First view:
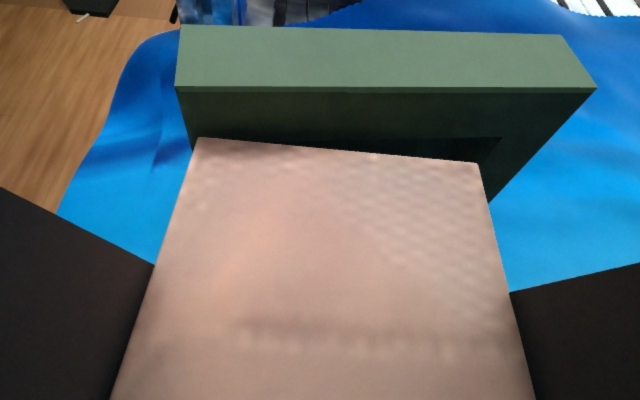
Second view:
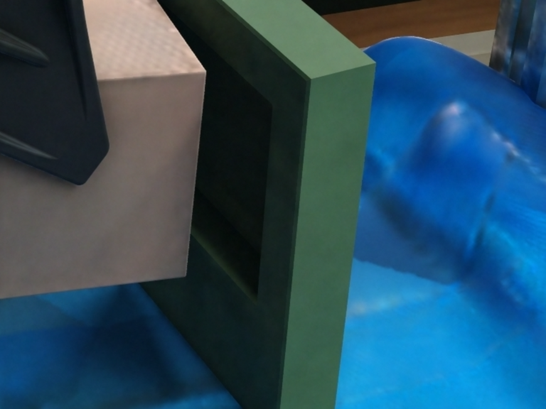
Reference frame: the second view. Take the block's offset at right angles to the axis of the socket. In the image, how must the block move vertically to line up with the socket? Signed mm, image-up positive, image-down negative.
-10.5 mm
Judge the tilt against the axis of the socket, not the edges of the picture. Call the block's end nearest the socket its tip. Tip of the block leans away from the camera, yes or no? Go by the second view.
No
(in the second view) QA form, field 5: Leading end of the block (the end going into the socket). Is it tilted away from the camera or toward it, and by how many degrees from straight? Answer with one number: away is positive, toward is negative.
-6°
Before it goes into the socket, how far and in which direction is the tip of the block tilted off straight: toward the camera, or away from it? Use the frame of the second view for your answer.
6° toward the camera
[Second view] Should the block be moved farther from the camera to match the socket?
No
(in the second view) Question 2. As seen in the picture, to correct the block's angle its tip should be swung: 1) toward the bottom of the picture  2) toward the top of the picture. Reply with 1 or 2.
2
